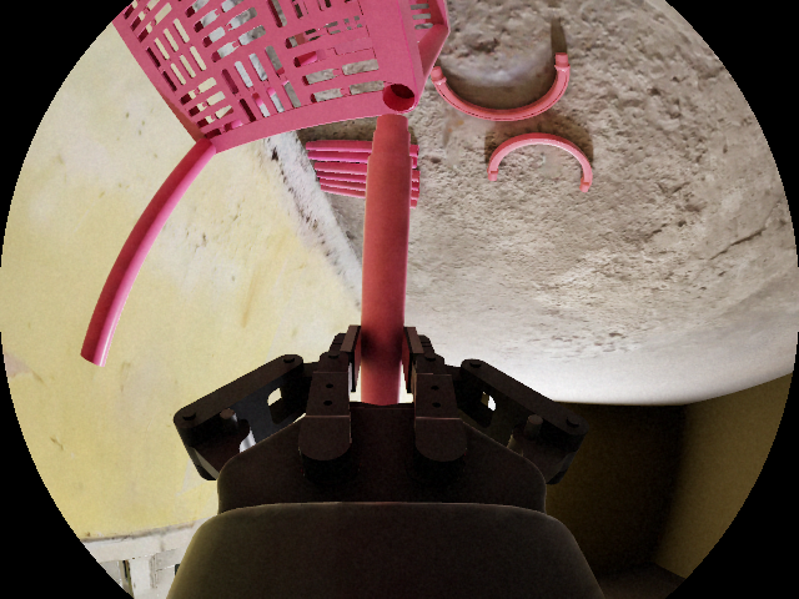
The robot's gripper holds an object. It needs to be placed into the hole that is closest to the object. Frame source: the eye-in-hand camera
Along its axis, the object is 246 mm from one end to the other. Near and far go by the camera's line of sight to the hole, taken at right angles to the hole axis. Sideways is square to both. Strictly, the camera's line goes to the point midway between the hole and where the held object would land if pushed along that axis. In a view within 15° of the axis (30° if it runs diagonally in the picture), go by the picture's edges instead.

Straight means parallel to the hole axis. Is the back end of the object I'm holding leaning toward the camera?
No.
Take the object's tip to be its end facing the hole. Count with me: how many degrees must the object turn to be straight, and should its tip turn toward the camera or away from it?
30 degrees, away from the camera.
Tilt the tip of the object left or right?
Right
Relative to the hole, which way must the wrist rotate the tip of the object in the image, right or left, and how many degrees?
Right, 20 degrees
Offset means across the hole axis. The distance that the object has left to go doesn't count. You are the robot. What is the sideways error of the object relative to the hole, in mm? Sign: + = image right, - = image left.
+4 mm
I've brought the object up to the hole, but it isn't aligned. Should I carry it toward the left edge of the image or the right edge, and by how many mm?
The left edge, 4 mm
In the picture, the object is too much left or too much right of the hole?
Too much right
